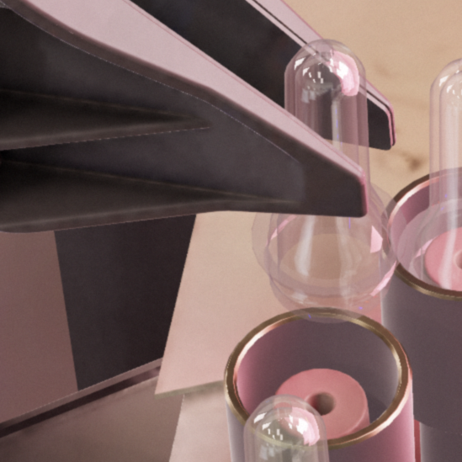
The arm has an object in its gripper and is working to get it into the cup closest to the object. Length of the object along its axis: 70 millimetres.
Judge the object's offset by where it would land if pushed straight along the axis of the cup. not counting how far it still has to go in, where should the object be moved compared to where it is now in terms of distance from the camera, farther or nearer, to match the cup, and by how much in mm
nearer, 10.9 mm
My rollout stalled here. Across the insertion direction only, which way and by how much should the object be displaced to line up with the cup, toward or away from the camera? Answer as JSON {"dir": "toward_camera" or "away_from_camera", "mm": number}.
{"dir": "toward_camera", "mm": 10.9}
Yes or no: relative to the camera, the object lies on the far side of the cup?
Yes
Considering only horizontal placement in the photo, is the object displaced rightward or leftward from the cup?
It's displaced rightward.
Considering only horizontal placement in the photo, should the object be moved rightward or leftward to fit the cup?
It should be moved leftward.
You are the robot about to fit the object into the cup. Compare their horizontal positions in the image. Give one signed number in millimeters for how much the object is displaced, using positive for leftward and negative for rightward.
-4.1 mm
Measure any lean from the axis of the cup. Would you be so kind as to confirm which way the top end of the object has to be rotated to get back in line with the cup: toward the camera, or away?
Away
